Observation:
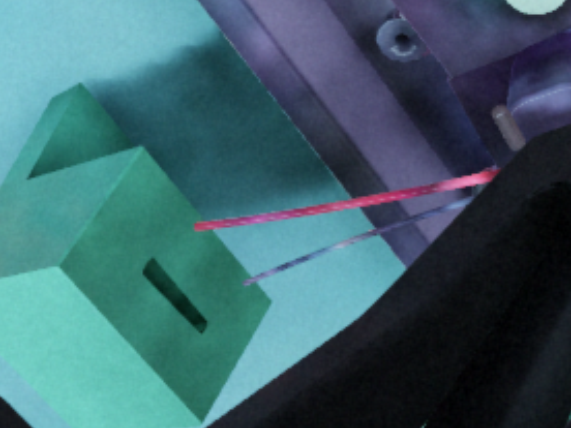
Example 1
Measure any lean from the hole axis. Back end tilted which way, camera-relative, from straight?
Away from the camera.
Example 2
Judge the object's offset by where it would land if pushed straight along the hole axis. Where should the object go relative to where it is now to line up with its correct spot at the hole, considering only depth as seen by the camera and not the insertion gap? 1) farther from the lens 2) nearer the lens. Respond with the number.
1
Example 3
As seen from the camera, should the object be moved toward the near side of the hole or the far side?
far
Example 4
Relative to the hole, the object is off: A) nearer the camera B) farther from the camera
A
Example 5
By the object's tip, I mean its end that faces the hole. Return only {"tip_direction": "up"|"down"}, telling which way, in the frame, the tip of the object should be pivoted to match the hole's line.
{"tip_direction": "up"}
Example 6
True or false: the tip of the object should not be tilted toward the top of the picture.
False
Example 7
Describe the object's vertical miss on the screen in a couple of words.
Too far up
